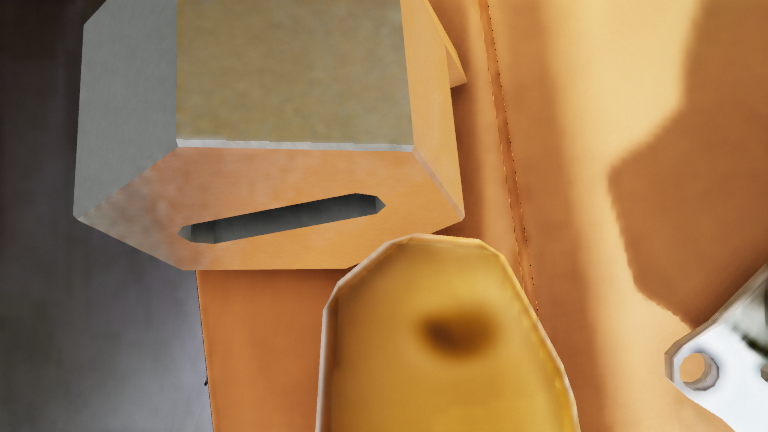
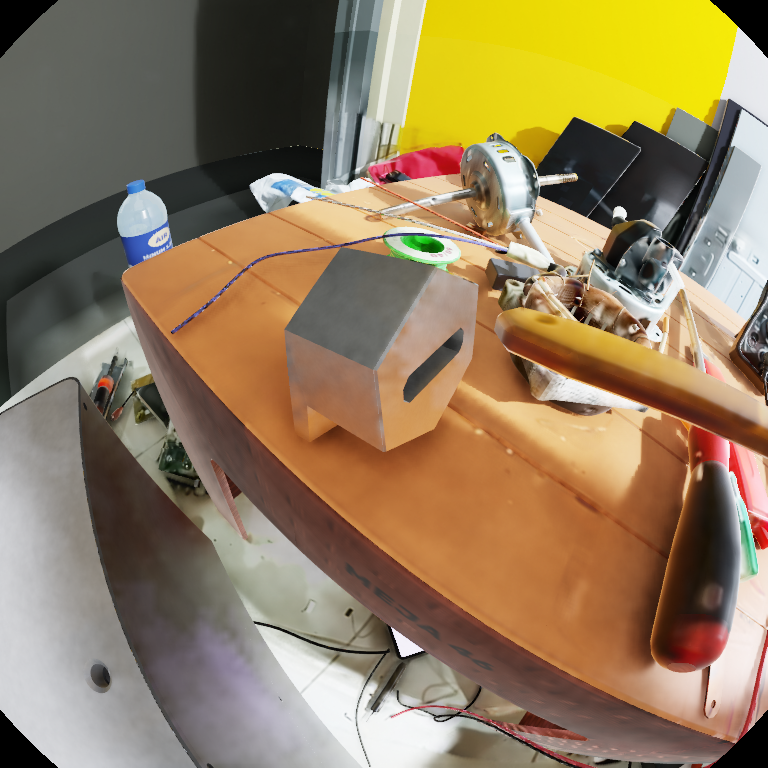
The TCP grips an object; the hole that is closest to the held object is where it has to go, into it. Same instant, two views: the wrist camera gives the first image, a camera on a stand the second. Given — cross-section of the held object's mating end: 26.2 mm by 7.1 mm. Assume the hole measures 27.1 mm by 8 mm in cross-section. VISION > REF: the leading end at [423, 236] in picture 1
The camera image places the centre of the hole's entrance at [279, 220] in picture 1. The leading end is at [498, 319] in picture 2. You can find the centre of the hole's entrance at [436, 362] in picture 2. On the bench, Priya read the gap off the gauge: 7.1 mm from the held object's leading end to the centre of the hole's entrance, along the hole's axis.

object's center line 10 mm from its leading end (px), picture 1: [434, 324]

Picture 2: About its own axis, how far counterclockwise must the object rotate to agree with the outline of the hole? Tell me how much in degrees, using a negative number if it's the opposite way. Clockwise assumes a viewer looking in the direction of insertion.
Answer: 13

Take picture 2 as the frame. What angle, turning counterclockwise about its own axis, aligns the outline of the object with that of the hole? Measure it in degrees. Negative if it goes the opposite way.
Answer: 13

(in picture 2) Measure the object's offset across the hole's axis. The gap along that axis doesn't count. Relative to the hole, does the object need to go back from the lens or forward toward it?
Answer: Forward toward the lens, 13 mm.
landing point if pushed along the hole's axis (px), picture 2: [474, 311]
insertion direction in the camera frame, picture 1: [-0.08, -0.93, 0.35]

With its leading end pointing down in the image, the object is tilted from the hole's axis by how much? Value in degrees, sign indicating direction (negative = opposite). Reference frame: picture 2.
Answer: 0

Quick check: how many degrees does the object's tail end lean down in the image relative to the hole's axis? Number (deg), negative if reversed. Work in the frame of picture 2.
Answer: 0
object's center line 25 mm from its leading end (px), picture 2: [588, 352]
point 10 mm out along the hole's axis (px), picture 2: [473, 378]
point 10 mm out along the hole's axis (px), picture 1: [281, 297]

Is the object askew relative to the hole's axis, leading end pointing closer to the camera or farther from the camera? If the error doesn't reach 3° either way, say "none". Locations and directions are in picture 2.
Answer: none
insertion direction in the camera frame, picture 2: [-0.78, -0.37, 0.50]
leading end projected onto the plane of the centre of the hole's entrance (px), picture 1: [418, 177]
